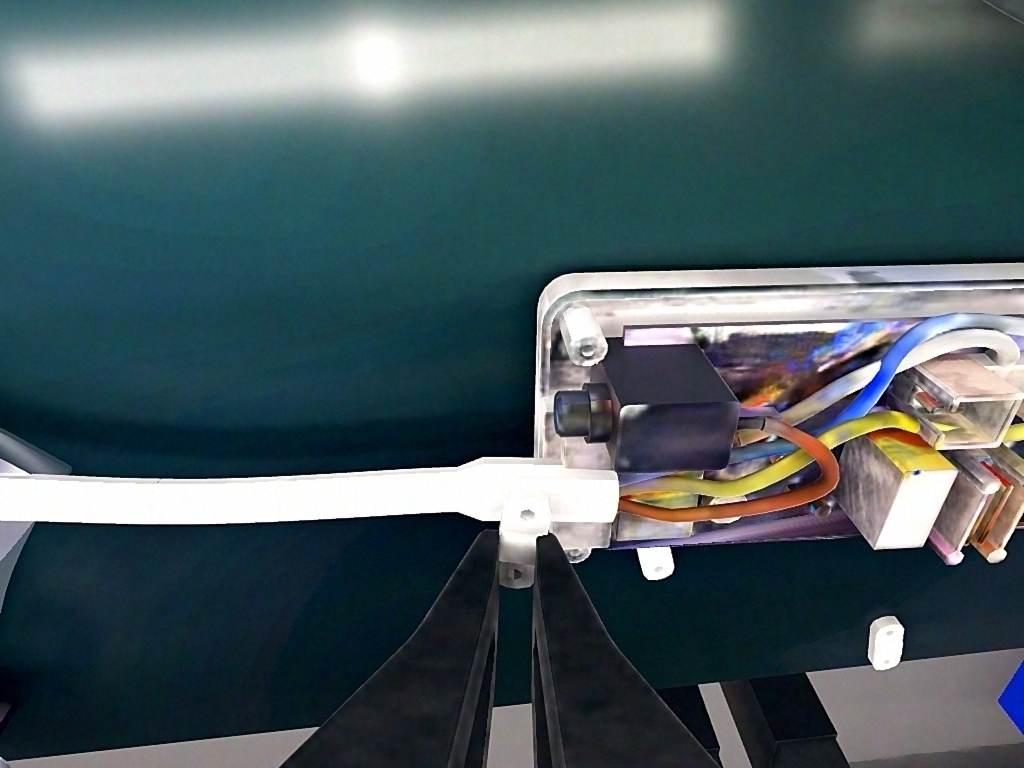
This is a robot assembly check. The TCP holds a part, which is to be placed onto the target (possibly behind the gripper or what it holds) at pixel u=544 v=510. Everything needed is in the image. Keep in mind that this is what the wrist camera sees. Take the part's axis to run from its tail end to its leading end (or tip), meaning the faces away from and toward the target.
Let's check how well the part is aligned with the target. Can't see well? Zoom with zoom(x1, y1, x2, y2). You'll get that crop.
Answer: zoom(360, 360, 680, 680)
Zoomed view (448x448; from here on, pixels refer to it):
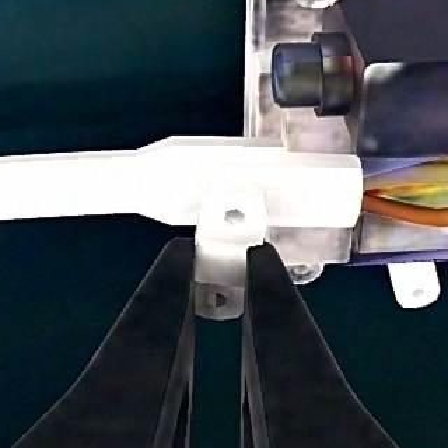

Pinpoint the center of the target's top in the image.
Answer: [257, 211]

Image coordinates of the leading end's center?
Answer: [226, 241]

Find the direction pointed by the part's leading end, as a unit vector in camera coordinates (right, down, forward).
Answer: [0.04, -0.52, 0.85]

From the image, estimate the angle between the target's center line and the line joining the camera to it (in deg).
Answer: 42.9

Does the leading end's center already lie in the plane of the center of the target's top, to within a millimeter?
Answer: No

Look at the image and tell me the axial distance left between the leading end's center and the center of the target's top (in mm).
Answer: 7

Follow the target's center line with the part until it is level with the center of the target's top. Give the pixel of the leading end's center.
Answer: [221, 201]

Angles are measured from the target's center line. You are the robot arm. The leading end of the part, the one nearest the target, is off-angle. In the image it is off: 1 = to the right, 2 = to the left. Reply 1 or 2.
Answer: 1

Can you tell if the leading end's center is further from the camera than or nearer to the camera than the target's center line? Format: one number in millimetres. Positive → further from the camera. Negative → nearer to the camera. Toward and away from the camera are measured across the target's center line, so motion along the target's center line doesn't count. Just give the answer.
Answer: -3

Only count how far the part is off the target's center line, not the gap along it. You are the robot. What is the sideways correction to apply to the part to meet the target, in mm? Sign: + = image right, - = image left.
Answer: +5 mm
